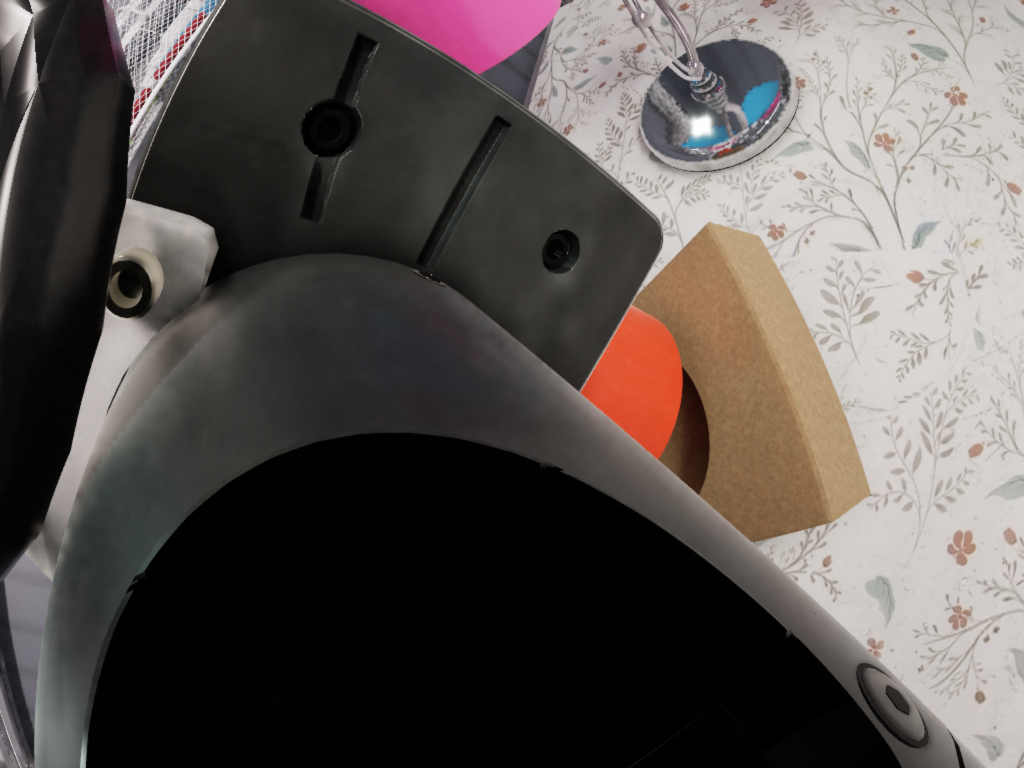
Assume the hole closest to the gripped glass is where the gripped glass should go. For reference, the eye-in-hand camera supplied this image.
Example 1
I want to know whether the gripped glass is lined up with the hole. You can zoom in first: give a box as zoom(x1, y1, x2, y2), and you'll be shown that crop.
zoom(400, 170, 850, 620)
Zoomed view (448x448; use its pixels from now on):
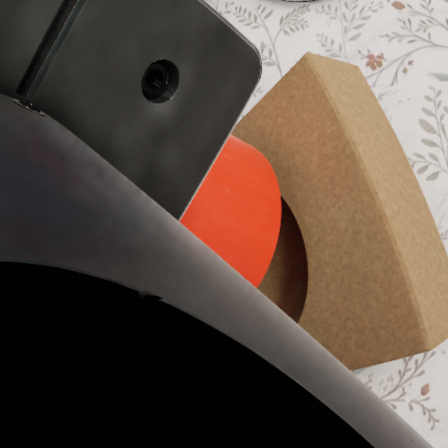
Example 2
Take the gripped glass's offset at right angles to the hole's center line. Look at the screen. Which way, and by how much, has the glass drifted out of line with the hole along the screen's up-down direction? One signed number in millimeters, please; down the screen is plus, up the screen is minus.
-15 mm
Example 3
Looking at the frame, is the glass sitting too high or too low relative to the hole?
Too high
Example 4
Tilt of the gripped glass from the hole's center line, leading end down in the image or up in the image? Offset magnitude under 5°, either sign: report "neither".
down
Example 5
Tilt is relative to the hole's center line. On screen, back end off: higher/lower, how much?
Higher, 21.2°
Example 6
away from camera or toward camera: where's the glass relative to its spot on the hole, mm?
toward camera, 11 mm
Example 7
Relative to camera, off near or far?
Near
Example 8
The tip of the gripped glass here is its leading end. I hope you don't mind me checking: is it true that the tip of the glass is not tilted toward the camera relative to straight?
Yes
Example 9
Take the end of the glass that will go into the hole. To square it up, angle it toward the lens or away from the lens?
Toward the lens
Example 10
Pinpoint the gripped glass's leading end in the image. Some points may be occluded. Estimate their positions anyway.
(202,234)
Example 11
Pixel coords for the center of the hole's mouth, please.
(239,264)
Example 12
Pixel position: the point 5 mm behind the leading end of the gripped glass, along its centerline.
(193,230)
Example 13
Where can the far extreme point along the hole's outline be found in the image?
(189,269)
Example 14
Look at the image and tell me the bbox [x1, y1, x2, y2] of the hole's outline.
[188, 172, 307, 353]
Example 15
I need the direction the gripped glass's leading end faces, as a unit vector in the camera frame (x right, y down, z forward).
[0.83, 0.31, 0.46]
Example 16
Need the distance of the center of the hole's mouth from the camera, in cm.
20.9 cm
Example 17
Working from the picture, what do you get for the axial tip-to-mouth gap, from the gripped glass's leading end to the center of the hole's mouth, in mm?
27 mm
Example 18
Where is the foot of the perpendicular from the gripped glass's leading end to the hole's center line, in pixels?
(192,272)
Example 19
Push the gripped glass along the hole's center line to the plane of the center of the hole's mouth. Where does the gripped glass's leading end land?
(250,228)
